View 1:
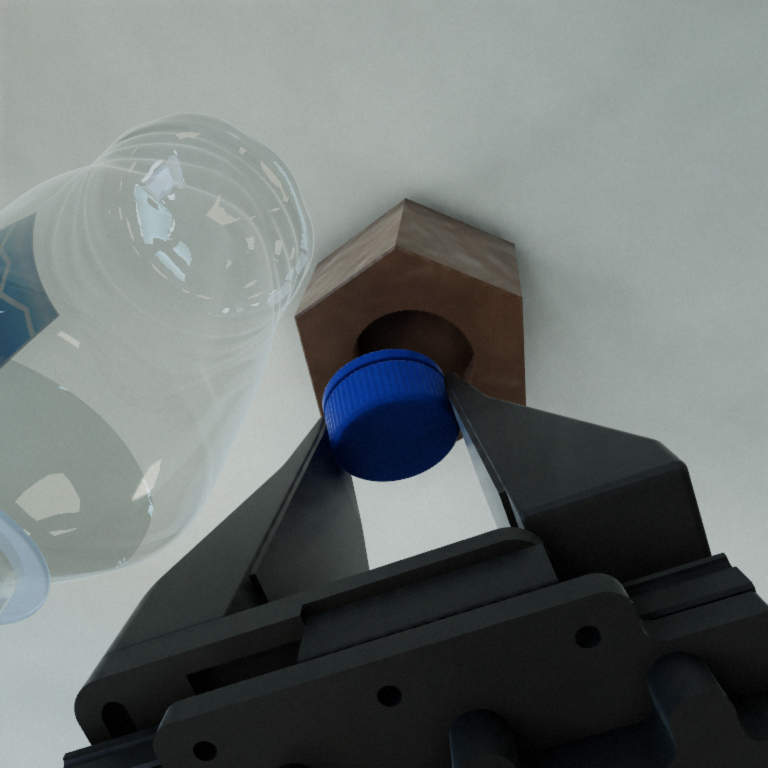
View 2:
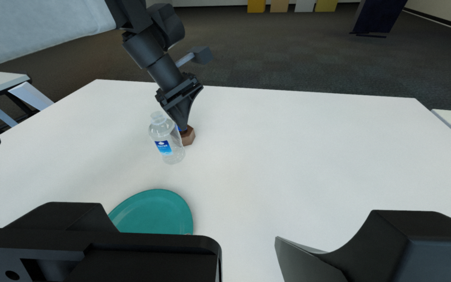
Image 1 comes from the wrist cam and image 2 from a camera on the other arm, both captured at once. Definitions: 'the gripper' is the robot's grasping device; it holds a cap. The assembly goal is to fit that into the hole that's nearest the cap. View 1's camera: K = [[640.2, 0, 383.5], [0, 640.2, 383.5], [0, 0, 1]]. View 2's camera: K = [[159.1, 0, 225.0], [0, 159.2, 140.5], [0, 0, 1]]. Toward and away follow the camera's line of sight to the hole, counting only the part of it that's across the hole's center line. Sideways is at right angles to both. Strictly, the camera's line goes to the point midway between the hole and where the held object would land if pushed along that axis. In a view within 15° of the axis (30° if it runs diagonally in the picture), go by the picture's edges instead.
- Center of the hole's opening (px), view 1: (412, 363)
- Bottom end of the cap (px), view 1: (384, 396)
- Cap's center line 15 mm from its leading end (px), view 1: (397, 442)
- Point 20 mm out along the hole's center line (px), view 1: (406, 412)
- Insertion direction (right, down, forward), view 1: [0.11, -0.58, 0.81]
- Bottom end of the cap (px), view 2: (181, 128)
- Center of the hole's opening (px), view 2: (181, 130)
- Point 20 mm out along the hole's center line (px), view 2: (179, 125)
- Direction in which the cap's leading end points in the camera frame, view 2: [-0.06, 0.89, 0.45]
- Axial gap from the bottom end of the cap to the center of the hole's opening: 12.7 mm
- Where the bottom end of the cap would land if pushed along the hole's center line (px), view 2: (182, 132)
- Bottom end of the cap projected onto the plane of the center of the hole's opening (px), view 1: (389, 366)
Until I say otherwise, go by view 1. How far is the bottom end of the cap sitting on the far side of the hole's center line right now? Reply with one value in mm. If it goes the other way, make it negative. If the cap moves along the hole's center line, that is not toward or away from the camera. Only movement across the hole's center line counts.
+1.9
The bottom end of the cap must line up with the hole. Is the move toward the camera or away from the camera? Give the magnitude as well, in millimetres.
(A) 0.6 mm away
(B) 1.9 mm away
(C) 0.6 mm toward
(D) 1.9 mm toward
D
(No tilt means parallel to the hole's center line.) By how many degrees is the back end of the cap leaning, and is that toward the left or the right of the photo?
18°, toward the right.
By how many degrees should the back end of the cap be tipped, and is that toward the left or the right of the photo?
18°, toward the left.
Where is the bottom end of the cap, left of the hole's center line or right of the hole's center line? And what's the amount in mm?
Left, 5.8 mm
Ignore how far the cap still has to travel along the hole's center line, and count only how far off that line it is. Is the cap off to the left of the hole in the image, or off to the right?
It's off to the left.
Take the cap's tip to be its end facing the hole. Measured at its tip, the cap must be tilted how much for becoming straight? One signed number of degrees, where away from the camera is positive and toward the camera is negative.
+7°
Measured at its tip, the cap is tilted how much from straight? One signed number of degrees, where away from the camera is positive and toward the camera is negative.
-7°
